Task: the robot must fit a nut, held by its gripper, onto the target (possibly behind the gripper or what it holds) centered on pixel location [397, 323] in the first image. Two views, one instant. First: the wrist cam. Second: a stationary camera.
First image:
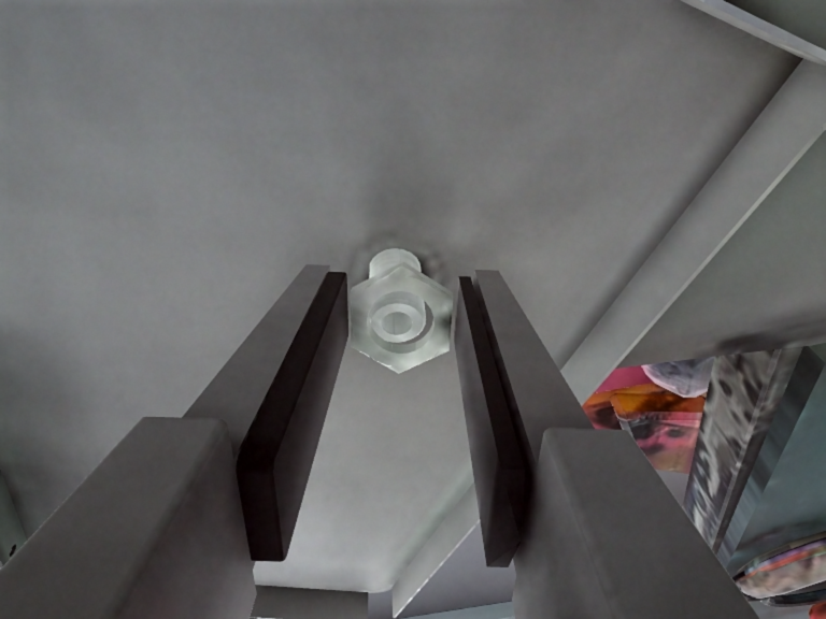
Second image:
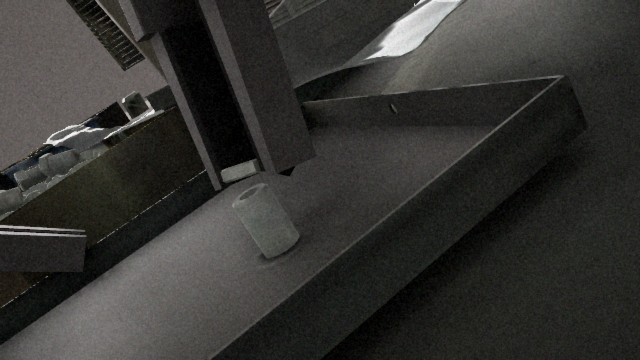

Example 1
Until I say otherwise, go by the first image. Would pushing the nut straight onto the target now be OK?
Not yet. Tilt the nut's rear end 4° to the right and 19° further from the camera, pivoting on its leading end. Shift the nut 0.8 mm to the left and 4.7 mm further from the camera. Then push it straight on.
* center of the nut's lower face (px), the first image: (401, 315)
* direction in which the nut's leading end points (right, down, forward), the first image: [0.02, -0.35, 0.93]
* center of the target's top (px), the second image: (248, 193)
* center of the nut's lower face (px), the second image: (256, 173)
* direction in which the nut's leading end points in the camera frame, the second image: [0.31, 0.95, 0.04]
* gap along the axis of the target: 3.1 mm
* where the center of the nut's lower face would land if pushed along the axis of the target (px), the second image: (262, 183)
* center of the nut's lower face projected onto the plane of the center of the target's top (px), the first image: (400, 304)
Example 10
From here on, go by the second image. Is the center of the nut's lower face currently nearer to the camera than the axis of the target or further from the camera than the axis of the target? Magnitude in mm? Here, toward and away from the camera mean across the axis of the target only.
1.8 mm further
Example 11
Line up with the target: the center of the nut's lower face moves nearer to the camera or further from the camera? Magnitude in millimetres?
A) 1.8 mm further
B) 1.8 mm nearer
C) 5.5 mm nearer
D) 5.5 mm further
B
